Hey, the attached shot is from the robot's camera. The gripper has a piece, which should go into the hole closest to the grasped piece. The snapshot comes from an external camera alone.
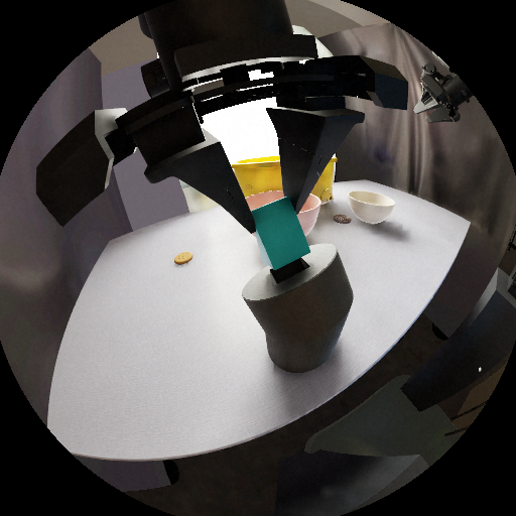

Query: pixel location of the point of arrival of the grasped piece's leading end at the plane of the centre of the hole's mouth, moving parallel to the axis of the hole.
(289, 267)
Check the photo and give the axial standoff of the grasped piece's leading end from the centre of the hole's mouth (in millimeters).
8.4 mm
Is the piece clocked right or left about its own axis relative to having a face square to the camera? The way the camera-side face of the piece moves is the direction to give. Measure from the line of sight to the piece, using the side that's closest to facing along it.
Right
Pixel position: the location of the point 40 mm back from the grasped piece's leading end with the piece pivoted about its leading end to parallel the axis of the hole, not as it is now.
(259, 211)
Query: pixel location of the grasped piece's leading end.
(284, 258)
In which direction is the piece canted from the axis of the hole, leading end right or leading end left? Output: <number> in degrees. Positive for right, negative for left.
-5
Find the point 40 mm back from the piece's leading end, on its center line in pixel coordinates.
(263, 209)
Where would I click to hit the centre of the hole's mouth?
(287, 268)
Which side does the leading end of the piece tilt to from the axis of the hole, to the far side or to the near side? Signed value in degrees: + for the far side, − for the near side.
-1
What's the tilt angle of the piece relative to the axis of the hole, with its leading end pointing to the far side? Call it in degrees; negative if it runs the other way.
-1
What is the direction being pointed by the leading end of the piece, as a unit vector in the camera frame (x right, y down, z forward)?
[0.40, 0.90, 0.17]
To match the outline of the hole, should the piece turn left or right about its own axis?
Left
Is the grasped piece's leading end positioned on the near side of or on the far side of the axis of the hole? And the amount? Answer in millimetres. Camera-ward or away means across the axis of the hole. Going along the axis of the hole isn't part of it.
Can't tell exactly from this view: somewhere between 3.0 mm to the near side and 8.0 mm to the far side. A closer look or another angle would help.
